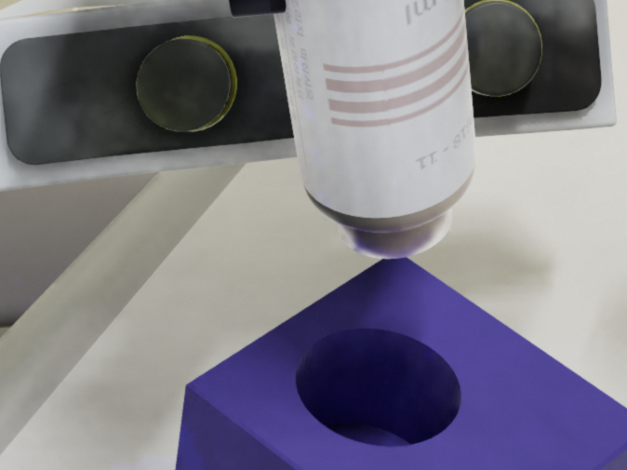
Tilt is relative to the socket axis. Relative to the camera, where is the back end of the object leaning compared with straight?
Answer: Toward the camera

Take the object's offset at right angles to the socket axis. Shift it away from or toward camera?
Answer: Toward

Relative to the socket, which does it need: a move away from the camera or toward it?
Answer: toward

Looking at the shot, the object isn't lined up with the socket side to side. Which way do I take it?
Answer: Right

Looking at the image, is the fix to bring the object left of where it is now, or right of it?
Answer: The fix is to bring it right.

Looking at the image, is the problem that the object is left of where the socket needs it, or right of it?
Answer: It's left of it.

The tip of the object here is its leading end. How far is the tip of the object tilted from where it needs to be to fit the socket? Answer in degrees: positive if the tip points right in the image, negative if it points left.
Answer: +14°

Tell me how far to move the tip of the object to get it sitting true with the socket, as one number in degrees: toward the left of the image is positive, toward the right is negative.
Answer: 14°

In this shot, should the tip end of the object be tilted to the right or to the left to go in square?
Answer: It should be tilted to the left.
